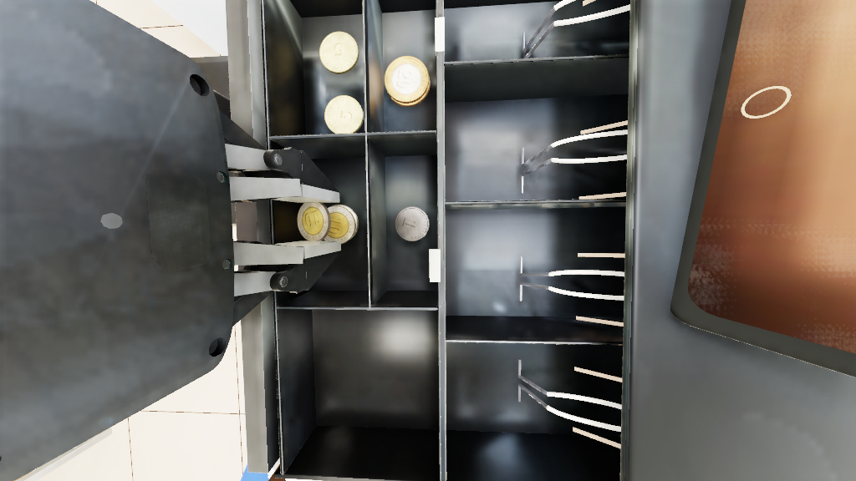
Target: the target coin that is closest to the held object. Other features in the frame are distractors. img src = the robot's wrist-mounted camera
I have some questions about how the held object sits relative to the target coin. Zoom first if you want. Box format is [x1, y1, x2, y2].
[280, 170, 380, 270]
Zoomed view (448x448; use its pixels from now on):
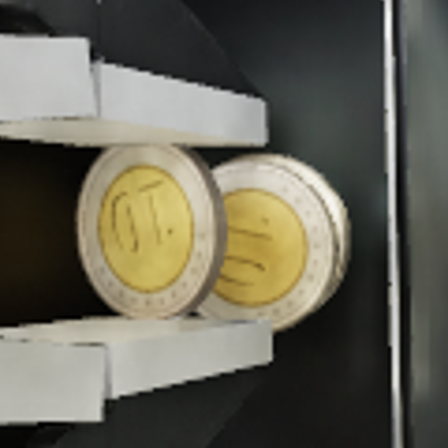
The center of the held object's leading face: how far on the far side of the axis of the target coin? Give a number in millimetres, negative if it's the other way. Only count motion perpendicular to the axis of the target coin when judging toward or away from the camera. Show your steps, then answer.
Leading end at [155, 229], target coin at [250, 247]
Gap along the axis ≈ 11.8 mm
Pushed straight on, it lands at [194, 231]
Its miss has a component of 56.1 px away from the camera
Scale that way ≈ 6.31 px/mm
Offset = 56.1 / 6.31 = 8.9 mm
Answer: 8.9
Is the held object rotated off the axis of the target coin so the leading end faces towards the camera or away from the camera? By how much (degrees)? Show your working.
Leading end at [155, 229]
10 mm back along its center line: [96, 228]
If it were straight, that would be at [117, 227]
The difference has a component of 23.0 px away from the camera
At about 7.15 px/mm, that's 23.0 / 7.15 = 3.2 mm
Its rear end leans asin(3.2 / 10) = 19° that way, so its leading end points towards the camera
Answer: Towards, 19°
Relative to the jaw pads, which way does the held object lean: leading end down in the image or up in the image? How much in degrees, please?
Hard to tell from this view: probably between 50° up and 12° down. A closer look or another angle would help.
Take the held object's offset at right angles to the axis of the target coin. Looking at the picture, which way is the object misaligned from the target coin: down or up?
Up
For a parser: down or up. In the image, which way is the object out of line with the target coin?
up
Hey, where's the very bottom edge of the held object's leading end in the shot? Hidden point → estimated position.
[156, 322]
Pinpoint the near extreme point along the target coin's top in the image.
[335, 251]
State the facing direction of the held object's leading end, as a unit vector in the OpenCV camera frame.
[0.38, -0.07, 0.92]
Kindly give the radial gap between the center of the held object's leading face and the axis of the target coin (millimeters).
9.2 mm
